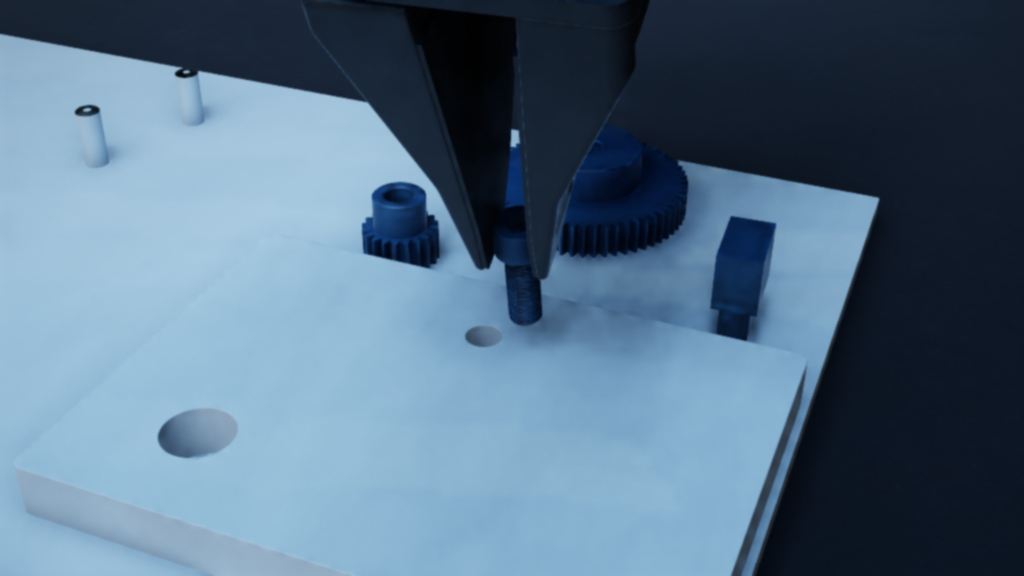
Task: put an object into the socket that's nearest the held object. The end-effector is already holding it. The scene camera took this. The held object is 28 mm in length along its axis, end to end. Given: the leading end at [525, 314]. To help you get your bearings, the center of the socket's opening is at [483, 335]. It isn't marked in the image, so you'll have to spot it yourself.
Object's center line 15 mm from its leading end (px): [522, 266]
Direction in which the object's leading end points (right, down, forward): [0.06, 0.75, 0.66]
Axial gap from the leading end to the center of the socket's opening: 10 mm
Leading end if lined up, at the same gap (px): [483, 302]
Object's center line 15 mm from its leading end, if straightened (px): [526, 260]
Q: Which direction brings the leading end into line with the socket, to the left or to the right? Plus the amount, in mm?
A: Left, 10 mm
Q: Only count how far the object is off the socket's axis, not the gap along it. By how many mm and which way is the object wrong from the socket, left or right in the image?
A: 10 mm right
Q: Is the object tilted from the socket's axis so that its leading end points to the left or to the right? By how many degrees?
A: Right, 4 degrees
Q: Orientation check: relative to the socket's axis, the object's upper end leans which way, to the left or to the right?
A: Left
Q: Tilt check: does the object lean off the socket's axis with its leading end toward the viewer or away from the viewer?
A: Away
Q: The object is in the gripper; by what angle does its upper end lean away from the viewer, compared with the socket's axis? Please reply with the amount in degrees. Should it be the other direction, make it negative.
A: -8
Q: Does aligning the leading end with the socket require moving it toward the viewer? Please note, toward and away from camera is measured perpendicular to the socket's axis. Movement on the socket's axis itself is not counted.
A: No
